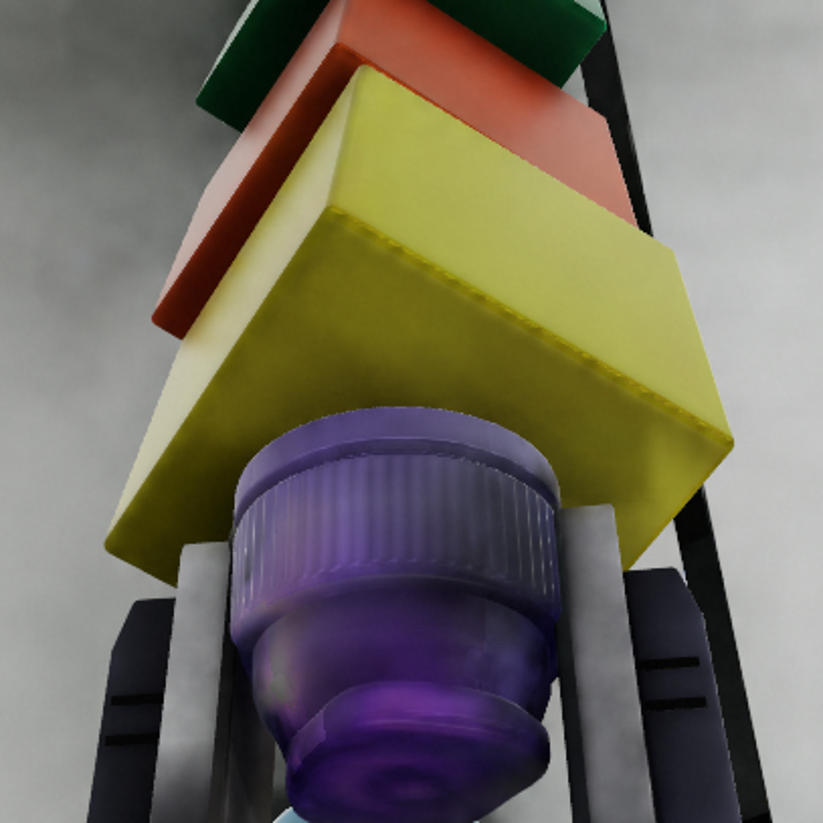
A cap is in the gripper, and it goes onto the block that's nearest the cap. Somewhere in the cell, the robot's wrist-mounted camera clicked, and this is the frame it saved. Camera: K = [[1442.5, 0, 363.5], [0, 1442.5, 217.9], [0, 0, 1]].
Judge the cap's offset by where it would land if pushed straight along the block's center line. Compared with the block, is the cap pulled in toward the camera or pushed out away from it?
Pulled in
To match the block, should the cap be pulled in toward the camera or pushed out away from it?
Pushed out
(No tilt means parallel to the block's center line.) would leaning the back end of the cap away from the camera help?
no
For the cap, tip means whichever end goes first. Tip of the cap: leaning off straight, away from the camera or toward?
Toward
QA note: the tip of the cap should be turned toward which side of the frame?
Right
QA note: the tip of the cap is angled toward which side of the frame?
Left
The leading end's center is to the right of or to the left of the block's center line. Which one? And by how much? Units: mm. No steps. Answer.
left, 1.1 mm
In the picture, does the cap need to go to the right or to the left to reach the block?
It needs to go to the right.
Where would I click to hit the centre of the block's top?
(408, 501)
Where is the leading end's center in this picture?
(397, 500)
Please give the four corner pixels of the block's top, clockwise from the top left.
(327, 201), (742, 446), (476, 755), (96, 551)
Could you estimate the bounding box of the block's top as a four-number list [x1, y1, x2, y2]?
[96, 201, 742, 755]
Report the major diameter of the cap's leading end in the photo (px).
323 px
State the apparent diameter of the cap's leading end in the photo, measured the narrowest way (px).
179 px
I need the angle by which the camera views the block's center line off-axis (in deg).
34°
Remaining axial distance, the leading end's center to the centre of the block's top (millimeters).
9.2 mm
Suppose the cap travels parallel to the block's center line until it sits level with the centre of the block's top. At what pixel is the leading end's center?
(401, 450)
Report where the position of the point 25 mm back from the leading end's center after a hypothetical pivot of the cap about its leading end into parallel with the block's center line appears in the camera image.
(382, 671)
